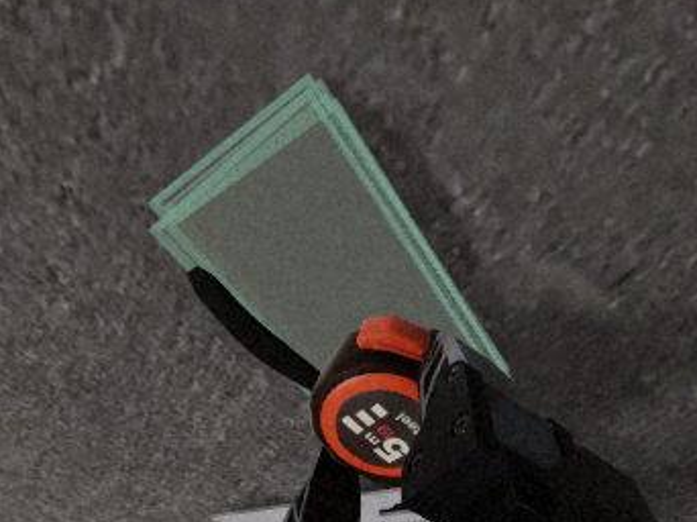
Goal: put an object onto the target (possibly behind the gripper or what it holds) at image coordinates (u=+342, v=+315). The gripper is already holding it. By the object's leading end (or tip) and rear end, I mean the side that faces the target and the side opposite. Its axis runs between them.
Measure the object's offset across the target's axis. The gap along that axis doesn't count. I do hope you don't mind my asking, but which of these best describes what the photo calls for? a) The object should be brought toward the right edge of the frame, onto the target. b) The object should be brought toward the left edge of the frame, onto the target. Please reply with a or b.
a

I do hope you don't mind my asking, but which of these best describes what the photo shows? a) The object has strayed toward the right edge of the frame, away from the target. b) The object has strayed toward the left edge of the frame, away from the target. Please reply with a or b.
b

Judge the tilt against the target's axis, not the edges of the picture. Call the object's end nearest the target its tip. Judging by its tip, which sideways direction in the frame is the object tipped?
Right

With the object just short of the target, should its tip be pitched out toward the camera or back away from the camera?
Out toward the camera

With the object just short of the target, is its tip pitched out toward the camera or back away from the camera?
Back away from the camera

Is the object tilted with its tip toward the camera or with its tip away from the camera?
It's tilted 2° with its tip away from the camera.

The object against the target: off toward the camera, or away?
away

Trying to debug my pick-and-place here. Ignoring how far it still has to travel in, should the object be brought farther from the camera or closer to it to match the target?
Closer

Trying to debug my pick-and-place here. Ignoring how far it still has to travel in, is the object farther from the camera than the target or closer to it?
Farther
